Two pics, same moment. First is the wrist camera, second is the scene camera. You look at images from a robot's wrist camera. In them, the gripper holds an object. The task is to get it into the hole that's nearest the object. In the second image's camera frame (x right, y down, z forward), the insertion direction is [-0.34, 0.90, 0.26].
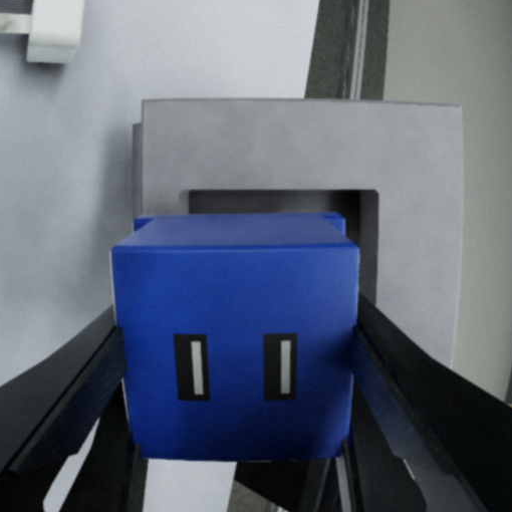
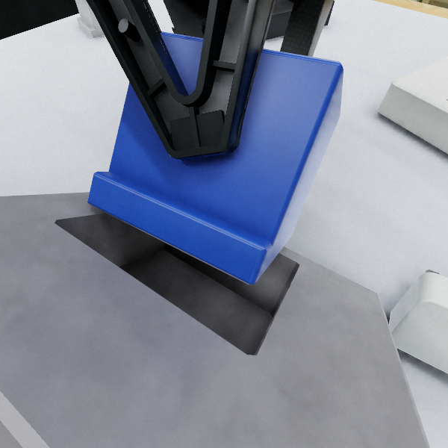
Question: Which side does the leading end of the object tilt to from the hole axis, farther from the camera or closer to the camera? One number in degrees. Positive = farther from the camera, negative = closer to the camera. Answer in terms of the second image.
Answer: -1

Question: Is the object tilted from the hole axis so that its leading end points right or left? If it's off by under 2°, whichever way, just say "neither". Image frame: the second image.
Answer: right

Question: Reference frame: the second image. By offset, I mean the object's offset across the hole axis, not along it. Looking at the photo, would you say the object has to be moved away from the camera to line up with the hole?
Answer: No

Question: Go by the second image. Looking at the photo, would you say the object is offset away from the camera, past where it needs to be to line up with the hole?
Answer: Yes
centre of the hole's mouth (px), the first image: (280, 275)
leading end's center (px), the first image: (240, 296)
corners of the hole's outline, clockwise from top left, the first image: (178, 189), (378, 189), (373, 351), (182, 354)
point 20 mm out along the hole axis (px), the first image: (286, 292)
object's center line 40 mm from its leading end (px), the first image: (236, 359)
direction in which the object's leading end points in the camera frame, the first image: [-0.01, -0.06, 1.00]
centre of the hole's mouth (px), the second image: (201, 246)
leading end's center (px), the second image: (205, 224)
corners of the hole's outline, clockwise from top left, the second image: (50, 220), (180, 202), (300, 264), (254, 359)
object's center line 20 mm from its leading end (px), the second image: (226, 161)
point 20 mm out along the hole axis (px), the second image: (229, 177)
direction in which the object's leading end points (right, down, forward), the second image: [-0.29, 0.93, 0.24]
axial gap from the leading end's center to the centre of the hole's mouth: 2.5 mm
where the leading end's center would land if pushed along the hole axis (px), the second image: (202, 231)
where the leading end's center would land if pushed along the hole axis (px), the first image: (240, 293)
